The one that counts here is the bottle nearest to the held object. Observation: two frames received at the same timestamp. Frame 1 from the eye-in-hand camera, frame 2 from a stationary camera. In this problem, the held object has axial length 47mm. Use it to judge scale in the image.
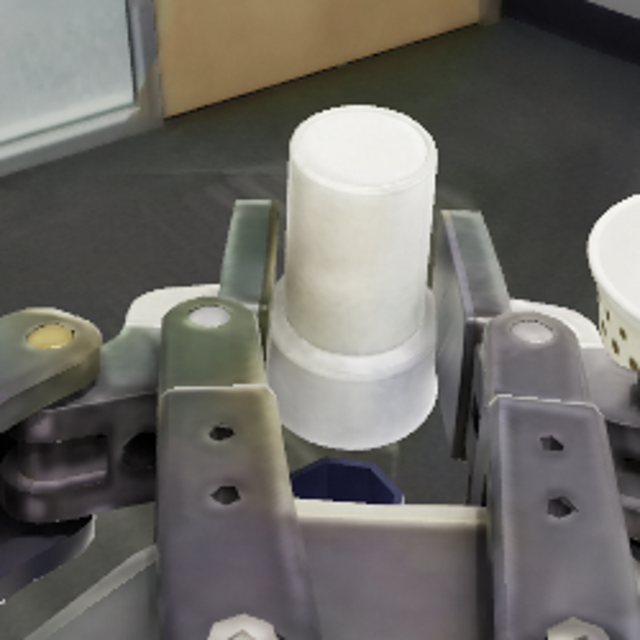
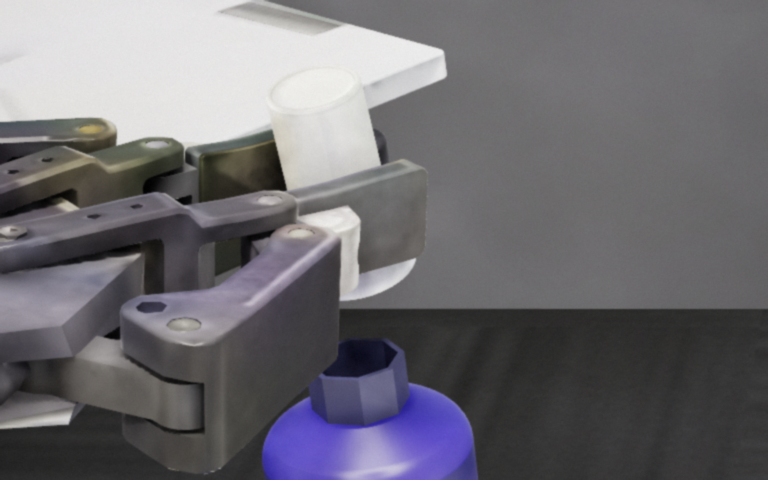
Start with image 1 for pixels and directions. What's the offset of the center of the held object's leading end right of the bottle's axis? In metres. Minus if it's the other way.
+0.003
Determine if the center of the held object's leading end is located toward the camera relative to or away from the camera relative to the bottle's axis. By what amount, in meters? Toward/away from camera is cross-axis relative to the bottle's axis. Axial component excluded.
away, 0.002 m
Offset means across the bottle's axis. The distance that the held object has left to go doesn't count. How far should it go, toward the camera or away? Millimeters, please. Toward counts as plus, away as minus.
+2 mm
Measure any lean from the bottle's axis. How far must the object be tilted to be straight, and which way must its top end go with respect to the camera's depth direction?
8.9 degrees, top end away from the camera
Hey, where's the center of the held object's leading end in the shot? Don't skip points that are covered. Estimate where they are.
[349, 379]
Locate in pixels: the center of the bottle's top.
[335, 504]
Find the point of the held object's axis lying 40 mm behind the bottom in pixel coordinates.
[362, 183]
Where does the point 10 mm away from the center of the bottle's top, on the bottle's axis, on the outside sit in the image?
[334, 456]
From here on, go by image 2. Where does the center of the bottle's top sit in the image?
[354, 358]
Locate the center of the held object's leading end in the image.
[355, 265]
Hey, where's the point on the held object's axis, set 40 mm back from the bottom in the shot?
[320, 114]
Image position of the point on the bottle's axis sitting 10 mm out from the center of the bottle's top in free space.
[349, 320]
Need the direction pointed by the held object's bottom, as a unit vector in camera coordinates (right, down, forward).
[0.19, 0.83, 0.52]
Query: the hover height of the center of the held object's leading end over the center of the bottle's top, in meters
0.024 m
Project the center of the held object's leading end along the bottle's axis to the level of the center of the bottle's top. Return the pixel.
[367, 359]
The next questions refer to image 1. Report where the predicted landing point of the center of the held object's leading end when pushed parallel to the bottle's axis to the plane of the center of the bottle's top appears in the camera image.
[352, 496]
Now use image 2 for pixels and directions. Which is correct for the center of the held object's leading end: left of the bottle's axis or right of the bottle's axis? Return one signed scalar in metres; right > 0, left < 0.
+0.003
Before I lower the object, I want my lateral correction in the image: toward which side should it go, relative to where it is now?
The left.
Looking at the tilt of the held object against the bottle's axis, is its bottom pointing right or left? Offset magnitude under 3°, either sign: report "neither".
right
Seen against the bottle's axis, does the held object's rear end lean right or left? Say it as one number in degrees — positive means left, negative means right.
+4.7
